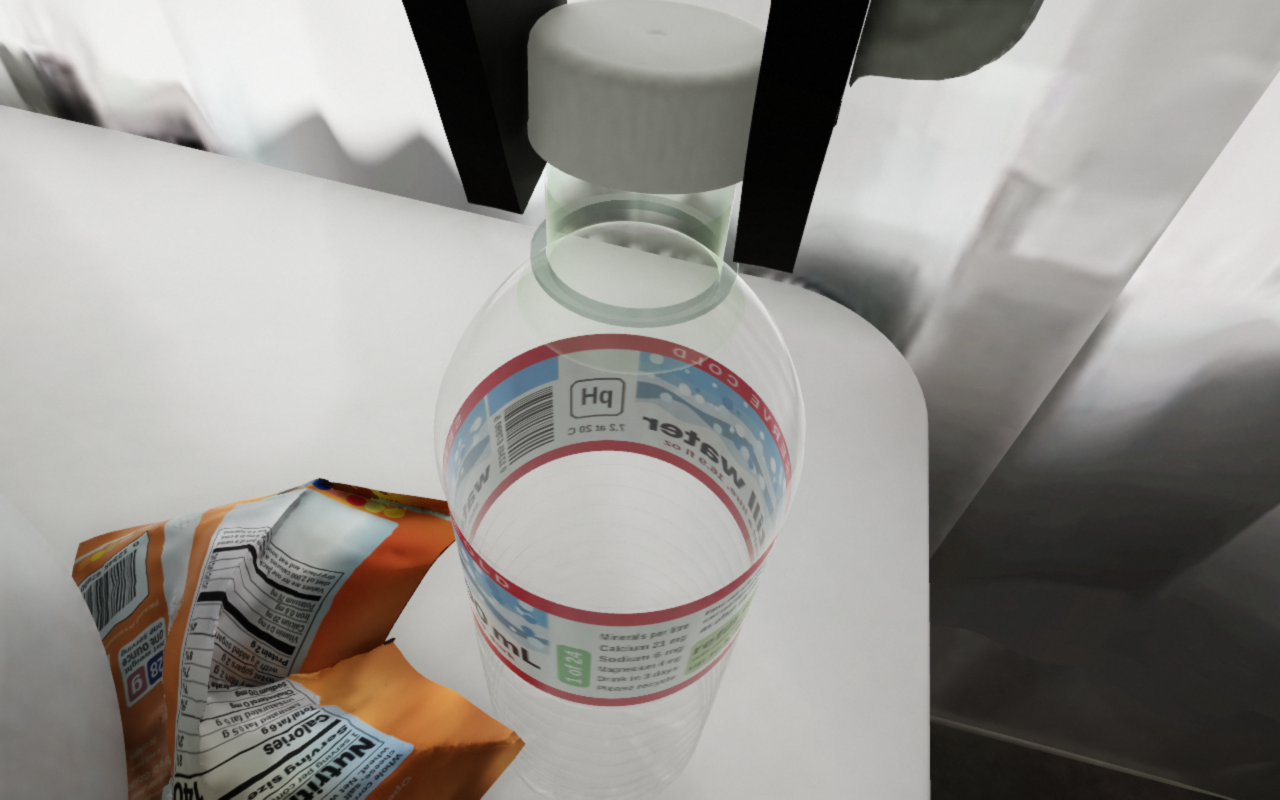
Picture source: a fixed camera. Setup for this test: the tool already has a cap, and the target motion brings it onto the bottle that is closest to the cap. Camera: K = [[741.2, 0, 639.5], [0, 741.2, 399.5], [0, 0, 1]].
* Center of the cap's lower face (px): (648, 136)
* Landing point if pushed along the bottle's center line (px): (637, 260)
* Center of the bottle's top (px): (635, 249)

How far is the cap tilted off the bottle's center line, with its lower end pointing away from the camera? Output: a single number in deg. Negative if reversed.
-5

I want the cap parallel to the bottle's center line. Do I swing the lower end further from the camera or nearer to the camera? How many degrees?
Further, 5°
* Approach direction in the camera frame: [-0.07, 0.67, 0.74]
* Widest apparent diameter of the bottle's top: 210 px
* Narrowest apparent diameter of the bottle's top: 127 px
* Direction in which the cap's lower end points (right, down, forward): [-0.08, 0.72, 0.68]
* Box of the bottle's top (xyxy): [530, 191, 739, 319]
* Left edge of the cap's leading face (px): (529, 124)
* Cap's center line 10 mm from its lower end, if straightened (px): (656, 47)
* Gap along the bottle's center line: 17.9 mm

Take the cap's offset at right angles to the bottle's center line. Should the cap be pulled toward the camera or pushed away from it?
pushed

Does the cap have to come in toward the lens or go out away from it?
out
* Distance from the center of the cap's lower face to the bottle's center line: 2.5 mm
